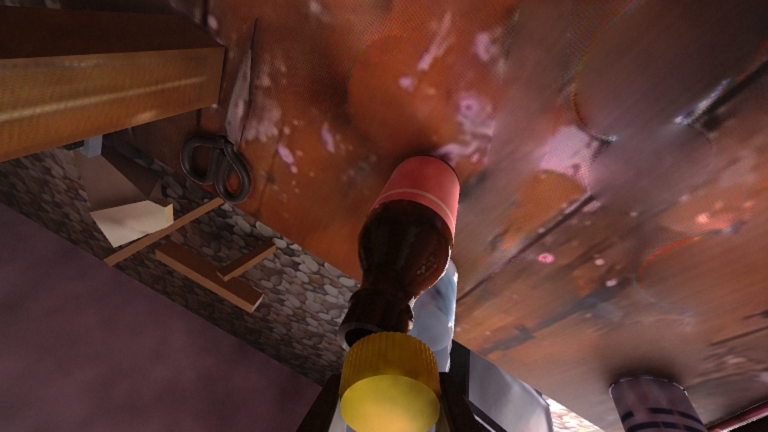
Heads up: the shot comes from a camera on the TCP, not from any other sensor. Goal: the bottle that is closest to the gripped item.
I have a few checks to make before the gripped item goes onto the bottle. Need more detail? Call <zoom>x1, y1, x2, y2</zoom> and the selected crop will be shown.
<zoom>290, 232, 490, 432</zoom>
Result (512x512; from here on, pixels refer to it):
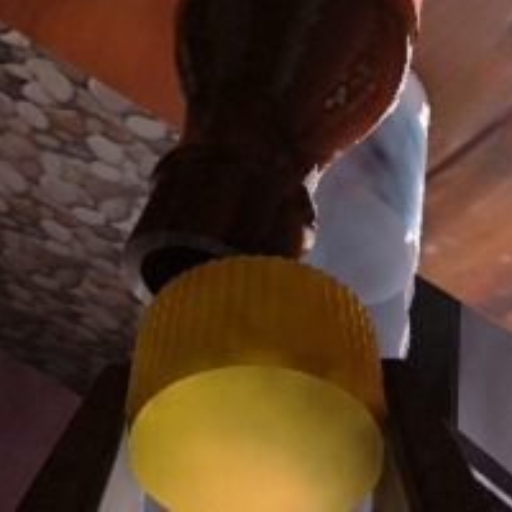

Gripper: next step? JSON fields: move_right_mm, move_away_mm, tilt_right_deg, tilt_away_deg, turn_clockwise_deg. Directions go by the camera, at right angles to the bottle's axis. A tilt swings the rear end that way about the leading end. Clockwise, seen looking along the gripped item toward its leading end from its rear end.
{"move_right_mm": -9.1, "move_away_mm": 1.6, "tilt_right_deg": -12, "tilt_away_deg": 14, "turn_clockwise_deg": 0}

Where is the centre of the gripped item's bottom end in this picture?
(256, 345)

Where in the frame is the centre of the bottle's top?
(202, 289)

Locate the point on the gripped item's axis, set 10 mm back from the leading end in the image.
(256, 420)

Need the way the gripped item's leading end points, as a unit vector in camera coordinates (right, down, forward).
[0.03, -0.38, 0.93]

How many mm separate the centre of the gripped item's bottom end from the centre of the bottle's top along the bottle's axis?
5.3 mm

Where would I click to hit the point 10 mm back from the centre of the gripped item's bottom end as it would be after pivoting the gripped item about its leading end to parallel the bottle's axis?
(235, 427)

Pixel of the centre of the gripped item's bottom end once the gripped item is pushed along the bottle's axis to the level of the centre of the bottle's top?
(266, 307)
